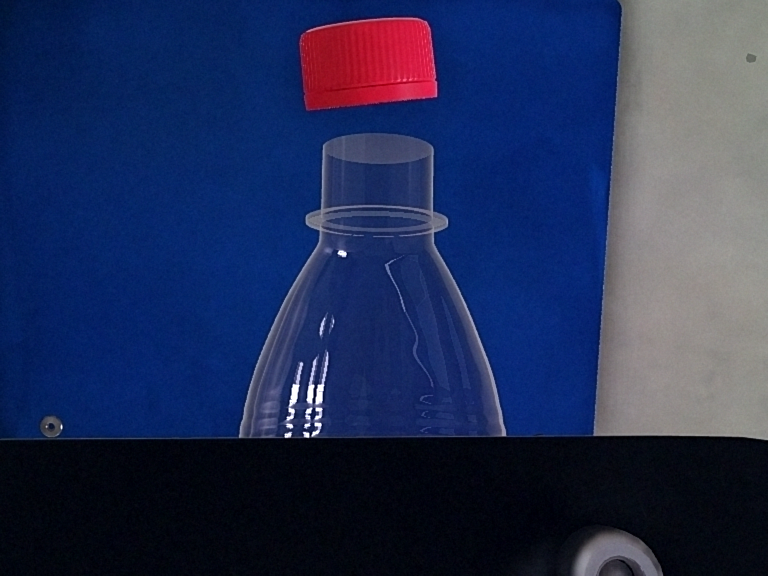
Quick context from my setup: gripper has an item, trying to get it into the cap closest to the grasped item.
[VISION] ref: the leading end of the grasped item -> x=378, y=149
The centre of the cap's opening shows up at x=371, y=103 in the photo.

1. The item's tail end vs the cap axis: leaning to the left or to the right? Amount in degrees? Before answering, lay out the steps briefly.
Leading end at x=378, y=149
50 mm back along its center line: x=374, y=369
If it were straight, that would be at x=399, y=356
The difference has a component of 25.0 px to the left
At about 4.29 px/mm, that's 25.0 / 4.29 = 5.8 mm
Its tail end leans asin(5.8 / 50) = 7° that way, so its leading end points to the right
Final answer: 7 degrees left
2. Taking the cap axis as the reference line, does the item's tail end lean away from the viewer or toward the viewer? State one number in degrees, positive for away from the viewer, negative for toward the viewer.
-19
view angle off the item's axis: 74 degrees
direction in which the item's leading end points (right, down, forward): [0.02, -1.00, 0.10]
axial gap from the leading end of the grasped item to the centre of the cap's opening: 10.4 mm
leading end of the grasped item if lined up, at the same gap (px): x=376, y=147
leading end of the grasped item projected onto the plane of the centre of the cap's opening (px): x=373, y=102
